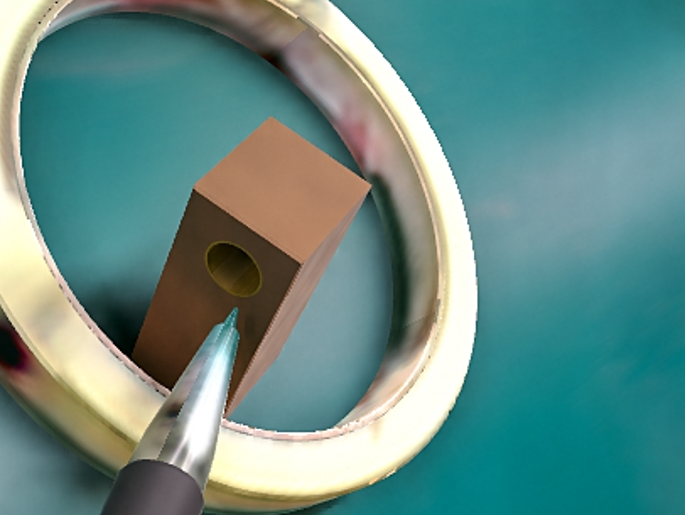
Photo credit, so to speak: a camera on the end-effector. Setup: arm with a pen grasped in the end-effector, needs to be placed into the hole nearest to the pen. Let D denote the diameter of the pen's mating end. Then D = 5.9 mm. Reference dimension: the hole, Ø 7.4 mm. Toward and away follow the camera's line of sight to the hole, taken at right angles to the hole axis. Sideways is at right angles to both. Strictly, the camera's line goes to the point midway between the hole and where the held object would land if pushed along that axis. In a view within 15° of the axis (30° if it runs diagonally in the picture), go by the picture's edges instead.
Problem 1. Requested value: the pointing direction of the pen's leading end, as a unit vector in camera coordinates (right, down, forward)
[0.23, -0.71, 0.67]

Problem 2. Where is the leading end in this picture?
(236, 309)

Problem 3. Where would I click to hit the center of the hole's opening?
(233, 269)

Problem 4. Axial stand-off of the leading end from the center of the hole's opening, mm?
3 mm

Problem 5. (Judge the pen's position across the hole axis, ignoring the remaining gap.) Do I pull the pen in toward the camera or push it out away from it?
Pull it in toward the camera, 2 mm.

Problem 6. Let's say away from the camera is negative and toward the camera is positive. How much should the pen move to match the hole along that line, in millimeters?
+2 mm

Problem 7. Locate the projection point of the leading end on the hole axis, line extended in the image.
(220, 282)

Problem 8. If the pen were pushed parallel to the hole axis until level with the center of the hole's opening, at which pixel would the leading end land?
(248, 295)

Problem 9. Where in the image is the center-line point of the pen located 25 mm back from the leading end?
(166, 476)

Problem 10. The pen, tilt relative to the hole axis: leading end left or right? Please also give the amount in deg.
Left, 15°

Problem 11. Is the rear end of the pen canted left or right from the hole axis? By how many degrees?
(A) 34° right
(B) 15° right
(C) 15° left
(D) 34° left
B

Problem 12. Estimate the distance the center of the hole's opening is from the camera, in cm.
12.9 cm
